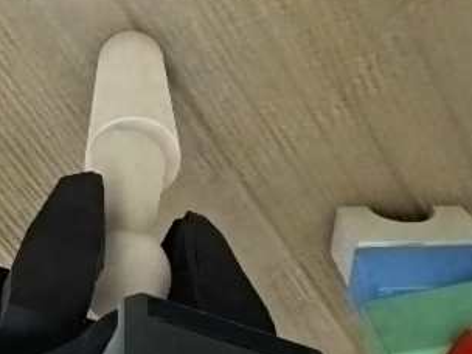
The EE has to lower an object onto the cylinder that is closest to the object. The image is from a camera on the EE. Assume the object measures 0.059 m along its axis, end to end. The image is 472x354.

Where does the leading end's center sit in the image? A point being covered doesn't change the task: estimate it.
(124, 163)
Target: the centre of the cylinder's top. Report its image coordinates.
(133, 162)
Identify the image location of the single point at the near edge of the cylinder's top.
(132, 118)
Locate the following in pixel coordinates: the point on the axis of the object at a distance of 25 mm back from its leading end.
(124, 212)
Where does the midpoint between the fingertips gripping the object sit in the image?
(124, 229)
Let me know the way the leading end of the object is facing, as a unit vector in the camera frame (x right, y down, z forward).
[0.03, -0.43, 0.90]
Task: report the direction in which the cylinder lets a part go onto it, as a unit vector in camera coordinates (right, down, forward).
[0.03, -0.42, 0.91]
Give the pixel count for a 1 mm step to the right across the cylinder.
3.3
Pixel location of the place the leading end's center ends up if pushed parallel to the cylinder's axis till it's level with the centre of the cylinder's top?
(124, 161)
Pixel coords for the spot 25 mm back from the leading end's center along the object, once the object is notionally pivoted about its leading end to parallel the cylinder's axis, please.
(124, 212)
